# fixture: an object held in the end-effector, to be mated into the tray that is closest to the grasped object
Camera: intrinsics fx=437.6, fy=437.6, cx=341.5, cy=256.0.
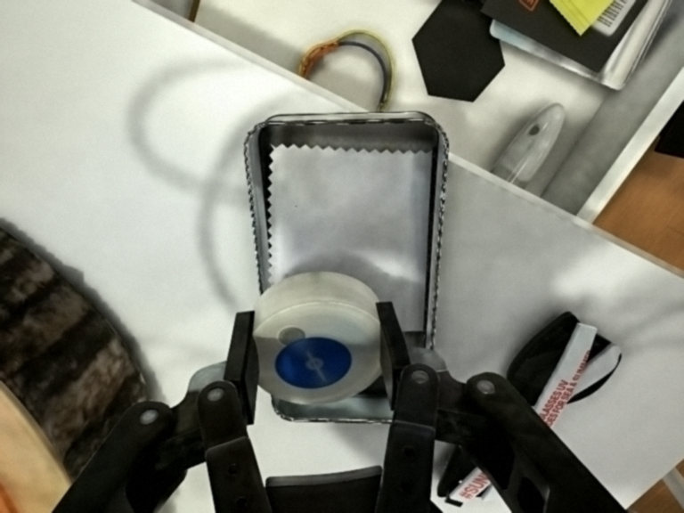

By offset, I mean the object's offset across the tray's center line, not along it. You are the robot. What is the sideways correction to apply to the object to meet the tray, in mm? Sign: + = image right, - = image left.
+11 mm
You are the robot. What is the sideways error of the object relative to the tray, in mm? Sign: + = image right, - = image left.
-11 mm
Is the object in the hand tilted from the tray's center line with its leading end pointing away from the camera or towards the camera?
towards
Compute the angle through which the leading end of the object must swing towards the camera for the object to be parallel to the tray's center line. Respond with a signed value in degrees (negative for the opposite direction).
-8
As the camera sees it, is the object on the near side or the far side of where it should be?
the far side
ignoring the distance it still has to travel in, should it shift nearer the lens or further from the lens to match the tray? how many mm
nearer the lens, 8 mm
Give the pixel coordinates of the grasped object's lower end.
(317, 323)
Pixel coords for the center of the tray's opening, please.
(347, 295)
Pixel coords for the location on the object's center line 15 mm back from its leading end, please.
(319, 348)
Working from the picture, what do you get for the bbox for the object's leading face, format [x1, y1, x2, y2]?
[249, 271, 382, 369]
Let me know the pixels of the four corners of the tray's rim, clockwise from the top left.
(243, 125), (447, 122), (425, 423), (276, 419)
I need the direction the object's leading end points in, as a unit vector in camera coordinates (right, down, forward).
[-0.10, -0.55, 0.83]
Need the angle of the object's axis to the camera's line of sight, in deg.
42
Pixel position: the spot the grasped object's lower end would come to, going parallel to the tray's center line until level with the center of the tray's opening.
(320, 306)
